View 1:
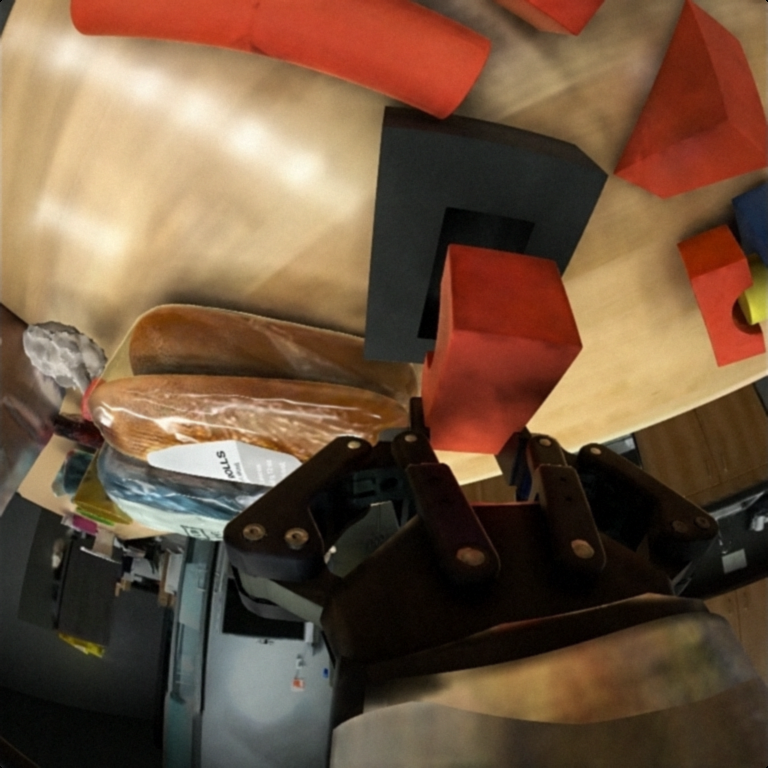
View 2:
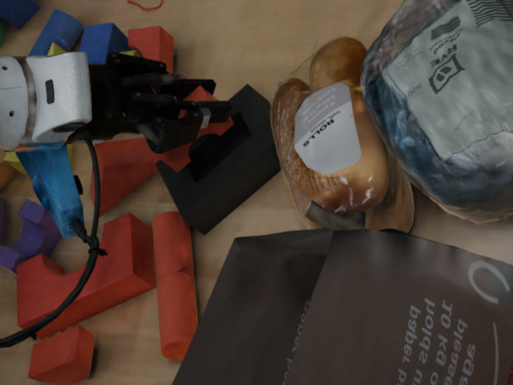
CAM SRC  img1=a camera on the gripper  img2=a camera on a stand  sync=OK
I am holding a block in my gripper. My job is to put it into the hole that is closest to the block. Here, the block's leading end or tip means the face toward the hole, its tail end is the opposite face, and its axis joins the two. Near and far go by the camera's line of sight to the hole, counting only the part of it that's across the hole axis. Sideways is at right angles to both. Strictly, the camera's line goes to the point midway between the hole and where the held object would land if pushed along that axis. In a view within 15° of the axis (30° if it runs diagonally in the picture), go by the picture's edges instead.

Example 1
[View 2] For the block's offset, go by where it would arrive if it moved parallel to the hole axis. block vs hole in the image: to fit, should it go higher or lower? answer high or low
high
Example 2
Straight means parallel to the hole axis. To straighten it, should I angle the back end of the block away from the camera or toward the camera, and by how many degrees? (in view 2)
Away from the camera, 4 degrees
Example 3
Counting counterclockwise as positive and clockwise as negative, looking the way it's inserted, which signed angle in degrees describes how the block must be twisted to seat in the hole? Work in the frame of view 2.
-3°
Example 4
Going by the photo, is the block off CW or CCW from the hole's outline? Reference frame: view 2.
It's off 3° CCW.
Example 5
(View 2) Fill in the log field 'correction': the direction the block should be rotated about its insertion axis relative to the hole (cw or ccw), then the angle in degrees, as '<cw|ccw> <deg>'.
cw 3
